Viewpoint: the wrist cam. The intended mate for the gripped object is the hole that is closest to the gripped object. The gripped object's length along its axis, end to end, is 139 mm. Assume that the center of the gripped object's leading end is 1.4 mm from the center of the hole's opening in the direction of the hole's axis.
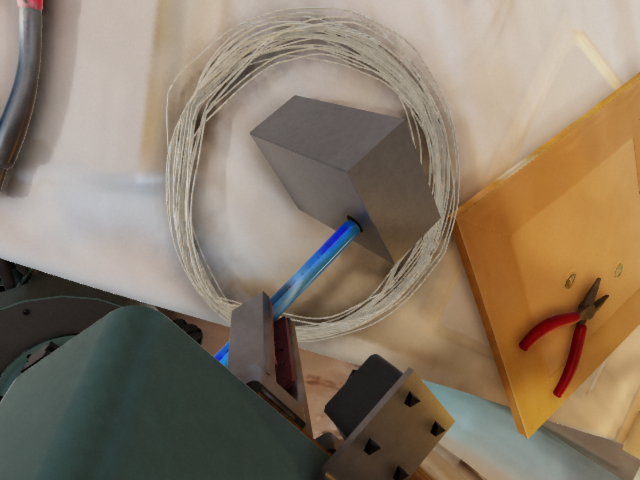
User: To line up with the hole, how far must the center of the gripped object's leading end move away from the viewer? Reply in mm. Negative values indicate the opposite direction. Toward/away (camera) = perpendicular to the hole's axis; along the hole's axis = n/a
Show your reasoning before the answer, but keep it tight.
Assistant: Leading end at (355, 224), hole at (354, 224)
Gap along the axis ≈ 1.4 mm
Pushed straight in, it lands at (357, 222)
Its miss has a component of 2.5 px toward the viewer
Scale that way ≈ 0.61 px/mm
Offset = 2.5 / 0.61 = 4.1 mm
Final answer: 4.1
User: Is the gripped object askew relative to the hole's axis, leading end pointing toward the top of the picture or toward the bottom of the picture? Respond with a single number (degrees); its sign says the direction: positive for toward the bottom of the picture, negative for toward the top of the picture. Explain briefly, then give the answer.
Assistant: Leading end at (355, 224)
50 mm back along its center line: (282, 298)
If it were straight, that would be at (280, 296)
The difference has a component of 3.5 px toward the bottom of the picture
At about 2.16 px/mm, that's 3.5 / 2.16 = 1.6 mm
Its back end leans asin(1.6 / 50) = 2° that way, so its leading end points toward the top of the picture
Final answer: -2
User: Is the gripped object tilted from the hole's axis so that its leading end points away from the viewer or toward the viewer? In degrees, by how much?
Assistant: 0°
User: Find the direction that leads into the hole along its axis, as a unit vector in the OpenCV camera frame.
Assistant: [0.71, -0.67, 0.22]
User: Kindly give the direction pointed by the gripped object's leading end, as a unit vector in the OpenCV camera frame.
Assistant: [0.69, -0.69, 0.22]
